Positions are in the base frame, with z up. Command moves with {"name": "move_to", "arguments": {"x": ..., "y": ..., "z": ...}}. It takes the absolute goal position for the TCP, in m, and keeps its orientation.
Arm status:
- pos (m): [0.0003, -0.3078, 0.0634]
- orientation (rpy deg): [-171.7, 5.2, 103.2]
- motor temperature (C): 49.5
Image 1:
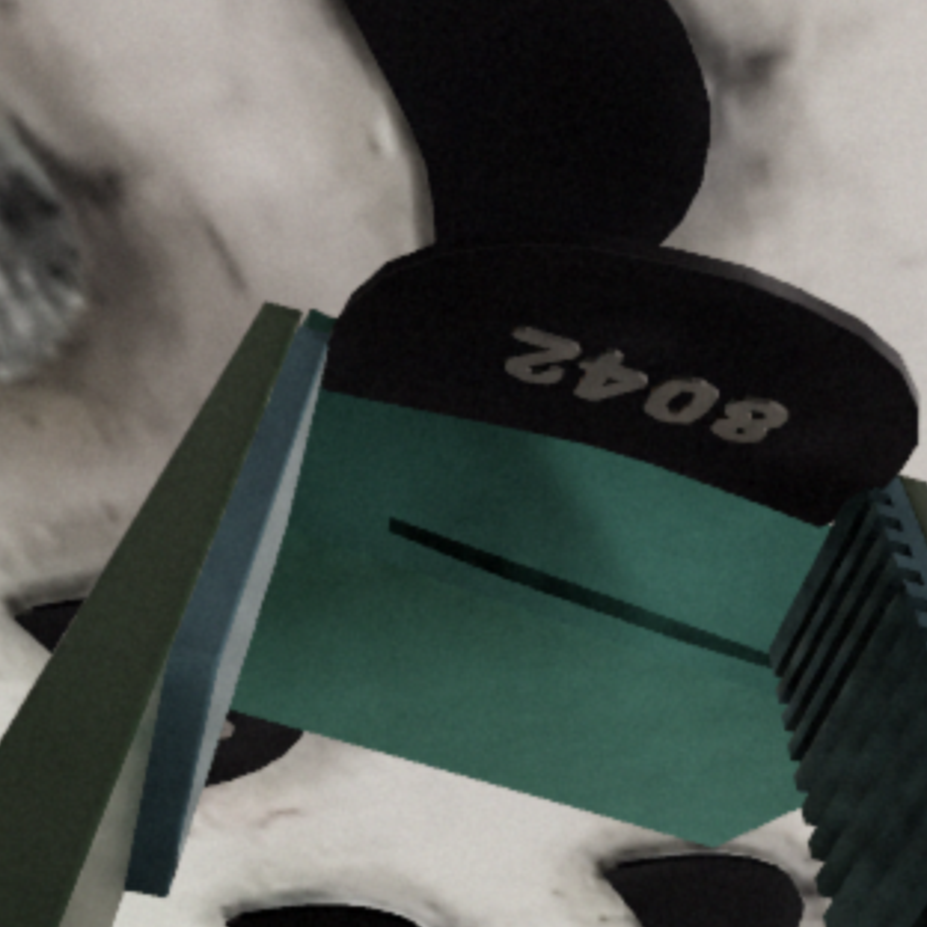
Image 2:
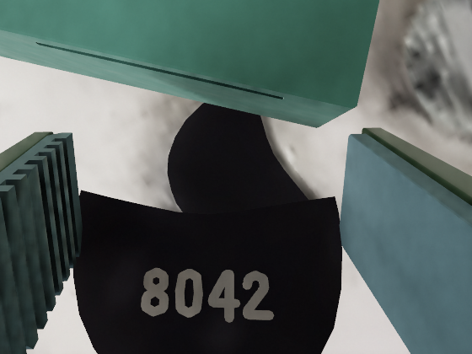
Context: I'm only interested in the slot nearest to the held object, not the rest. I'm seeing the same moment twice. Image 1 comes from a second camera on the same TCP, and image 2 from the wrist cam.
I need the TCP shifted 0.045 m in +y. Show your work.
Now at [0.0003, -0.3078, 0.0634]
Move by [0.0000, 0.0450, 0.0000]
x: 0.0003 + 0.0000 = 0.0003
y: -0.3078 + 0.0450 = -0.2628
z: 0.0634 + 0.0000 = 0.0634
Answer: {"name": "move_to", "arguments": {"x": 0.0003, "y": -0.2628, "z": 0.0634}}
